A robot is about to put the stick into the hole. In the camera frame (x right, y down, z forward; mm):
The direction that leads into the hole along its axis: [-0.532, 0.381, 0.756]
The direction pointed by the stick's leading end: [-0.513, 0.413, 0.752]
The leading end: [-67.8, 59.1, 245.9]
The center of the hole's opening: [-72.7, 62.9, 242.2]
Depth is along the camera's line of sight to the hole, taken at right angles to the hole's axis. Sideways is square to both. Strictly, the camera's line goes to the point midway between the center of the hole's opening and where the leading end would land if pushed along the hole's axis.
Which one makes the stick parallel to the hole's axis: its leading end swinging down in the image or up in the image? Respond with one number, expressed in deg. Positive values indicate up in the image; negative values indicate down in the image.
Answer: +2.1
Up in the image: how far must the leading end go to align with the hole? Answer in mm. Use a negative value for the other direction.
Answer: -1
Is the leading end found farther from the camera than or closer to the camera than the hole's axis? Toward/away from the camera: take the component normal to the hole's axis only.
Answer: farther
